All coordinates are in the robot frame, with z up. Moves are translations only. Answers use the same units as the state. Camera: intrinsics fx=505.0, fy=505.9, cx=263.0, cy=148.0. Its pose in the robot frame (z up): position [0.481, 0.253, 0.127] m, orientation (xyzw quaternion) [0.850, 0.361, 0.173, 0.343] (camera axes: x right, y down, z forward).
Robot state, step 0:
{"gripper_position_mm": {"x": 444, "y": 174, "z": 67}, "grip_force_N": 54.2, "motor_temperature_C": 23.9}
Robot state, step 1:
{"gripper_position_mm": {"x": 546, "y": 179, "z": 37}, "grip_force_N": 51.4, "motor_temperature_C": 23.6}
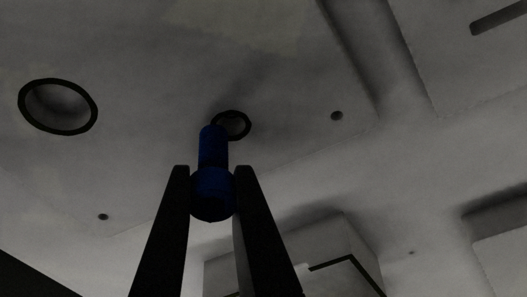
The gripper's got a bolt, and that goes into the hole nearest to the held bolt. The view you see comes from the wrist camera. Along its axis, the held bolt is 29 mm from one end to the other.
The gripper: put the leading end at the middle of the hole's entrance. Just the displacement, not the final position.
{"x": 4, "y": 3, "z": -4}

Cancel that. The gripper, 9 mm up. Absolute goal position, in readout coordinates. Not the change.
{"x": 546, "y": 179, "z": 46}

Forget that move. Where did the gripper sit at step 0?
{"x": 444, "y": 174, "z": 67}

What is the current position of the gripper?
{"x": 546, "y": 179, "z": 37}
